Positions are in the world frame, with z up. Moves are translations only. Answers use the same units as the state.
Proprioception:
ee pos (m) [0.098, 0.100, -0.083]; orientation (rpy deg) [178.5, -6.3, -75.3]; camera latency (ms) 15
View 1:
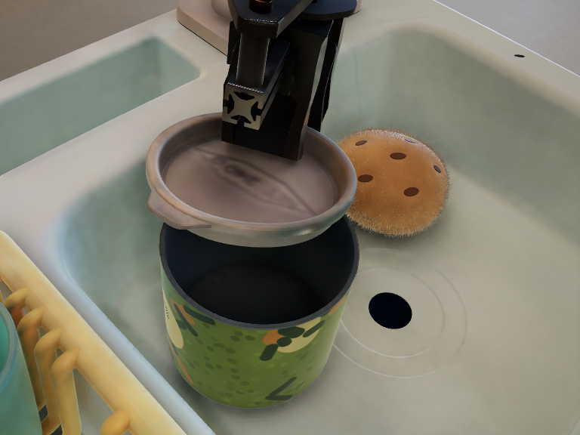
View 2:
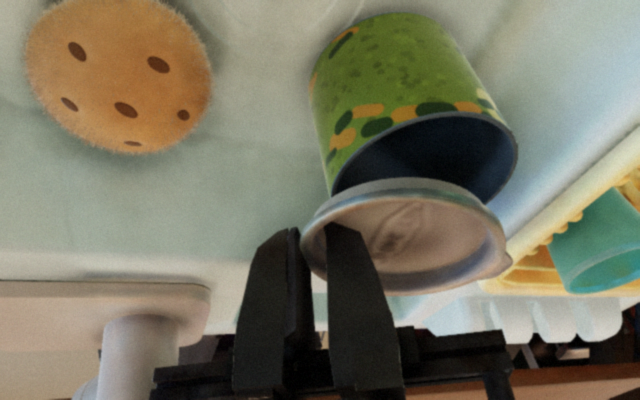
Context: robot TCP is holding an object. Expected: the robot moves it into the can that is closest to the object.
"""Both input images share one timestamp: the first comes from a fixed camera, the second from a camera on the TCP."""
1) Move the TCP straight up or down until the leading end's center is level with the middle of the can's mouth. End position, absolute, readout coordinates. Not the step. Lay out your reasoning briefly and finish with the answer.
Now at [0.098, 0.100, -0.083]
Move by [0.000, 0.000, -0.010]
x: 0.098 + 0.000 = 0.098
y: 0.100 + 0.000 = 0.100
z: -0.083 - 0.010 = -0.093
Answer: [0.098, 0.100, -0.093]
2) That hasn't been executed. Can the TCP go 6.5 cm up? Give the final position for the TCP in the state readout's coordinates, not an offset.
[0.098, 0.100, -0.018]
